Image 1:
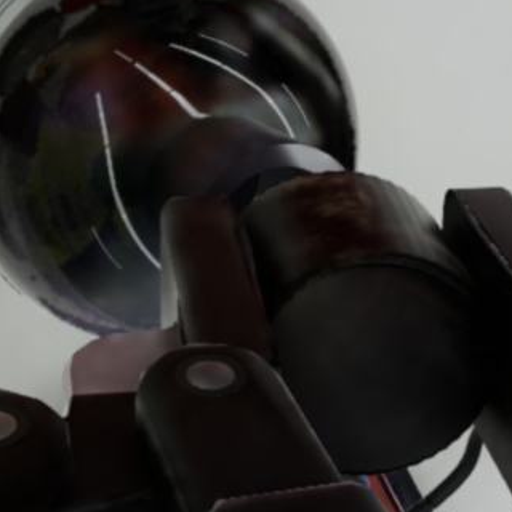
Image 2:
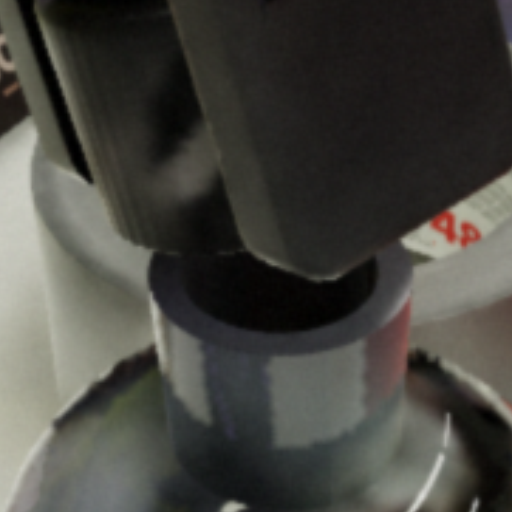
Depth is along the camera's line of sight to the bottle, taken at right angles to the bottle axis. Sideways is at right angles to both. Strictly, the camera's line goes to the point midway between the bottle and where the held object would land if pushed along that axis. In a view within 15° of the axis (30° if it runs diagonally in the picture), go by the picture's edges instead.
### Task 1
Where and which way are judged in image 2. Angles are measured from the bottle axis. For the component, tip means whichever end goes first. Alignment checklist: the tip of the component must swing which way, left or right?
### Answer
left
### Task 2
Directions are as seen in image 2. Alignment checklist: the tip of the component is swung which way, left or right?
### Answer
right
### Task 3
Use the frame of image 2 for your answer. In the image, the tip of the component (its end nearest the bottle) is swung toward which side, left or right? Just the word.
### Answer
right
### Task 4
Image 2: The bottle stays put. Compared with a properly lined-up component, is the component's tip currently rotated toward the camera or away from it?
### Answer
The tip is rotated 8° toward the camera.
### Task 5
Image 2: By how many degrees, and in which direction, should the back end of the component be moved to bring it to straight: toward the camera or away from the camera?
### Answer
8°, toward the camera
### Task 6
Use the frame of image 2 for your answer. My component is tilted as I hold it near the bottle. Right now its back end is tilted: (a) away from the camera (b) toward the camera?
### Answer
a
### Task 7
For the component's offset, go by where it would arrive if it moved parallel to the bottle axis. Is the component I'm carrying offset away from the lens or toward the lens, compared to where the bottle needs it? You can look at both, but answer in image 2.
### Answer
It's offset toward the lens.
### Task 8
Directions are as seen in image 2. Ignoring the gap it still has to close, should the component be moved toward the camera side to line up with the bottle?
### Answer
No
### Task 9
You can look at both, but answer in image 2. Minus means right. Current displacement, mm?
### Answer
0.7 mm
